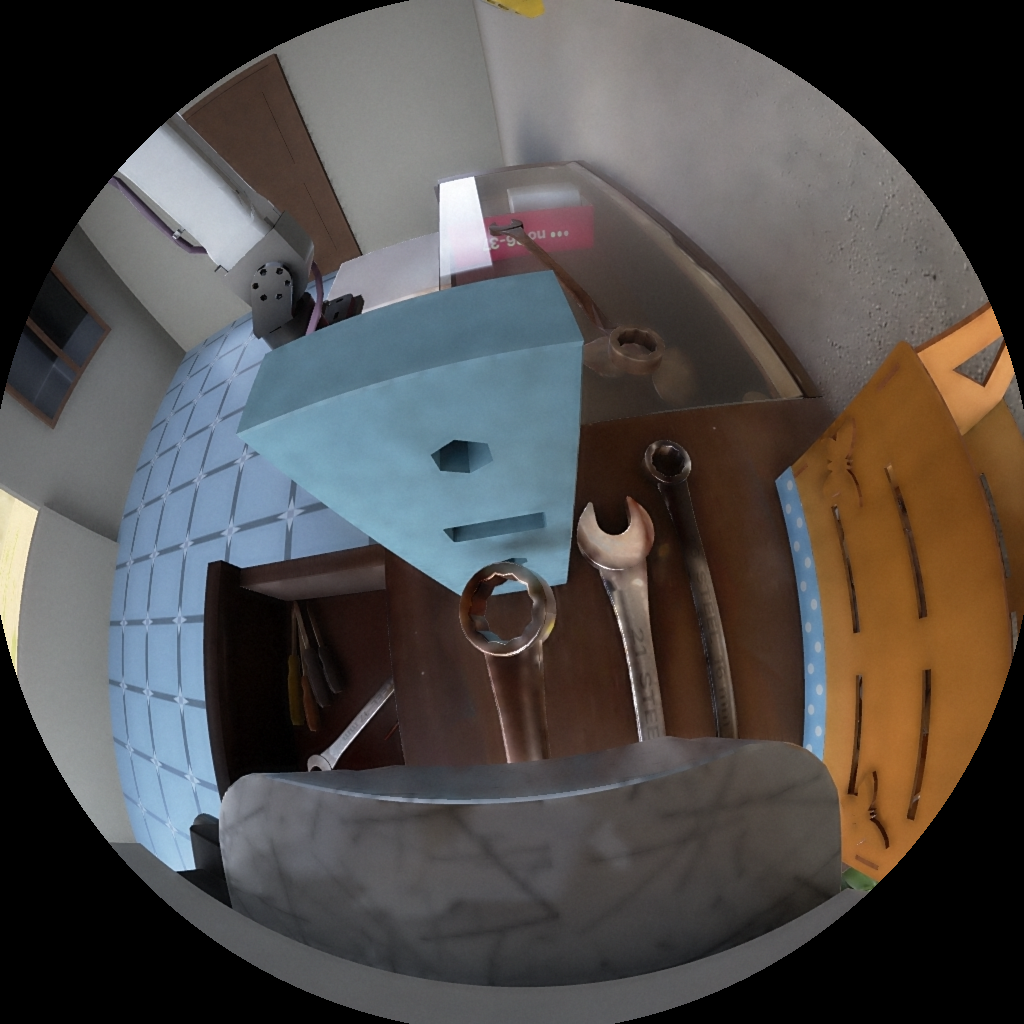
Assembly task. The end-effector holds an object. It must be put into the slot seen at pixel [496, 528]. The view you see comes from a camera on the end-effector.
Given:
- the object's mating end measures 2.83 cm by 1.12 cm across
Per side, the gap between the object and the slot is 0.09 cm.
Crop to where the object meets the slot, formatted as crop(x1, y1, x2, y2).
crop(320, 410, 700, 790)
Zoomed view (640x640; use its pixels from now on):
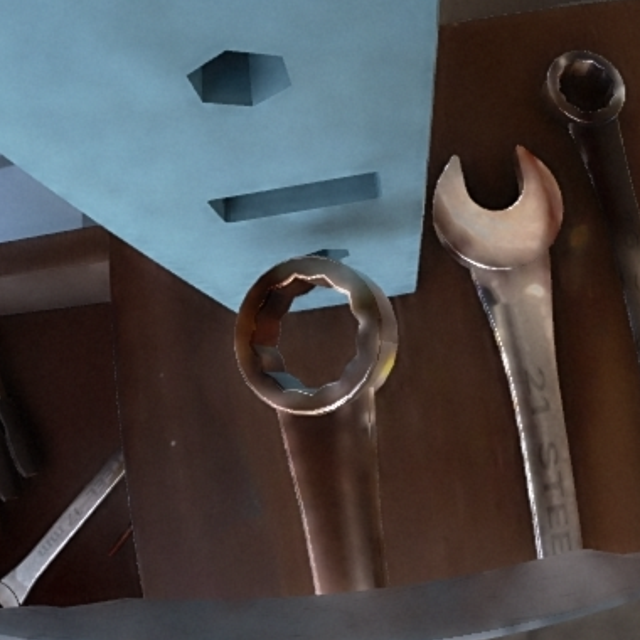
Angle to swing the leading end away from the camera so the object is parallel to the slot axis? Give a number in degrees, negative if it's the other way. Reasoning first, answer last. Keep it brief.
Leading end at (305, 261)
50 mm back along its center line: (341, 519)
If it were straight, that would be at (340, 519)
The difference has a component of 0.3 px closer to the camera
At about 0.87 px/mm, that's 0.3 / 0.87 = 0.3 mm
Its rear end leans asin(0.3 / 50) = 0° that way
Answer: 0
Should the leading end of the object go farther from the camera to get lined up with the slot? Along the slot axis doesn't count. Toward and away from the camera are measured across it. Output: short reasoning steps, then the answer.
Leading end at (305, 261), slot at (297, 199)
Gap along the axis ≈ 7.6 mm
Pushed straight in, it lands at (300, 225)
Its miss has a component of 26.3 px farther from the camera
Scale that way ≈ 1.78 px/mm
Offset = 26.3 / 1.78 = 14.8 mm
Answer: no
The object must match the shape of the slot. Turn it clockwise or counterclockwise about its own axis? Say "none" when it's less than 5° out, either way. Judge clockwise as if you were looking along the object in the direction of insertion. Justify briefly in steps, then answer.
Across its leading end, its midline runs from (276, 268) to (334, 254)
Matched to the slot, that would run from (273, 266) to (336, 256)
So it's rolled about 16° counterclockwise
Answer: clockwise
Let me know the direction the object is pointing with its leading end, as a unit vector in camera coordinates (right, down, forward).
[-0.14, -0.91, 0.40]
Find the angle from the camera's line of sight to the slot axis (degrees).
69°
